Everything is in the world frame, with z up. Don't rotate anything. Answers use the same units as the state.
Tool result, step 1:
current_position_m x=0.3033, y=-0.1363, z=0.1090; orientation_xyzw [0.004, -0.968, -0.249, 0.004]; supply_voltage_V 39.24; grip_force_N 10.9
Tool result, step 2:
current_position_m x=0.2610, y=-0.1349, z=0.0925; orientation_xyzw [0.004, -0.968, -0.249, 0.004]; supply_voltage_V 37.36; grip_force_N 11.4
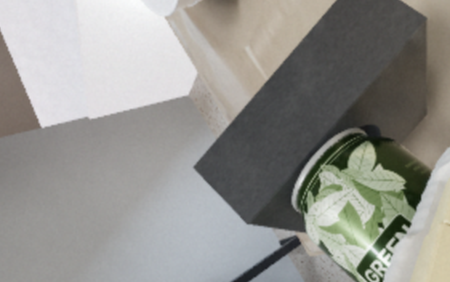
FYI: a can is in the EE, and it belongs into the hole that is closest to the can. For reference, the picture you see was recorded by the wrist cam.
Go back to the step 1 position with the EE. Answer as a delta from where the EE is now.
x=0.0423, y=-0.0014, z=0.0165

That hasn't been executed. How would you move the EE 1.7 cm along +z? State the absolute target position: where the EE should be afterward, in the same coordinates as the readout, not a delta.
x=0.2610, y=-0.1349, z=0.1095
